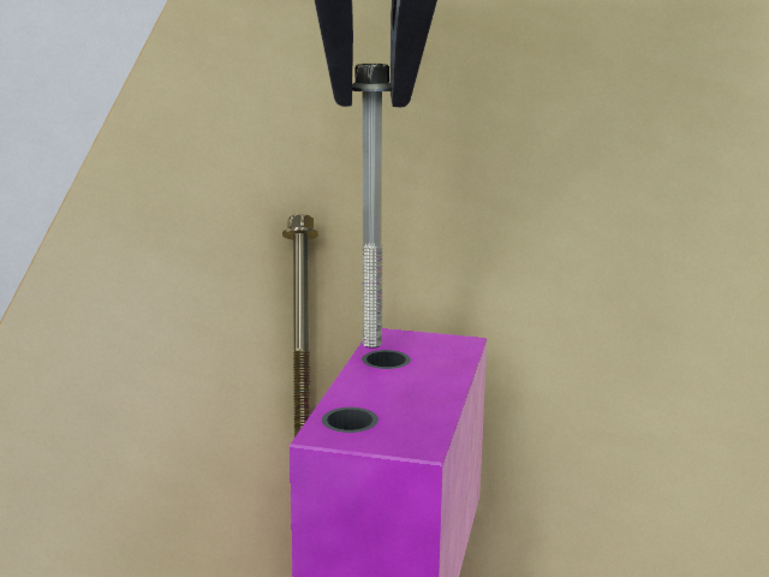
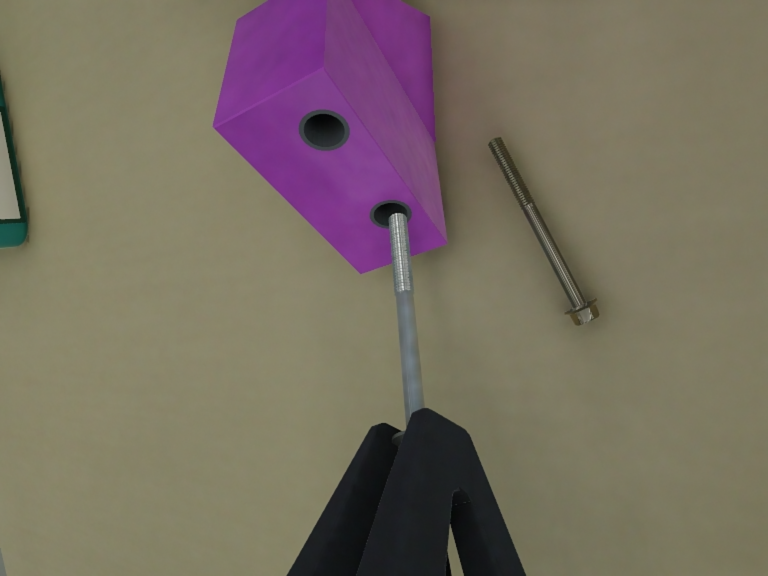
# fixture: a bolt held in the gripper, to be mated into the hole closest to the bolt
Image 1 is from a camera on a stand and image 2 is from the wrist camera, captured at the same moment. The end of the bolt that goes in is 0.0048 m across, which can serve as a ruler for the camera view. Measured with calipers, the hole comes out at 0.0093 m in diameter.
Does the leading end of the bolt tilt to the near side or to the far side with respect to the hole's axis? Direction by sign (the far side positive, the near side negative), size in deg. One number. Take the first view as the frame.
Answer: -1
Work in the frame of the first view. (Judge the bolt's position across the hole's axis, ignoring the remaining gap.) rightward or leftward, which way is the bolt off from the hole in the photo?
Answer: leftward
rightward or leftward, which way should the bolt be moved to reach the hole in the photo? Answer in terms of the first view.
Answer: rightward
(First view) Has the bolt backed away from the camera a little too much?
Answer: No
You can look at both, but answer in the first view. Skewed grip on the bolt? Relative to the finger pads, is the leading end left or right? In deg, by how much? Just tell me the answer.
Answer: 1° right
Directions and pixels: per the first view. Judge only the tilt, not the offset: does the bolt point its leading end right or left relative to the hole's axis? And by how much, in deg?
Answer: 0°
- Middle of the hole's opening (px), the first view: (386, 359)
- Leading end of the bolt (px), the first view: (372, 345)
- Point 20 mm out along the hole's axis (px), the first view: (387, 278)
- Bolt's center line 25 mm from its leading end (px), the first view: (372, 241)
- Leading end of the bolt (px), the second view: (397, 217)
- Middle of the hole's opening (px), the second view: (390, 214)
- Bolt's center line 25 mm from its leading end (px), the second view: (404, 297)
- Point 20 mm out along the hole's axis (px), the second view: (394, 274)
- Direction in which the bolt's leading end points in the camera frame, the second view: [-0.05, -0.83, 0.55]
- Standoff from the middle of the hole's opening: 3.9 mm
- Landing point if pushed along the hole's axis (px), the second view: (396, 206)
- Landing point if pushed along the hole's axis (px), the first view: (372, 361)
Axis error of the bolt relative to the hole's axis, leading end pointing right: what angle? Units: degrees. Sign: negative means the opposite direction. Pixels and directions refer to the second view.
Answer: -1
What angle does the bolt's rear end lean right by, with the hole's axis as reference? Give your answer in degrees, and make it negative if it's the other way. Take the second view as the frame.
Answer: 1
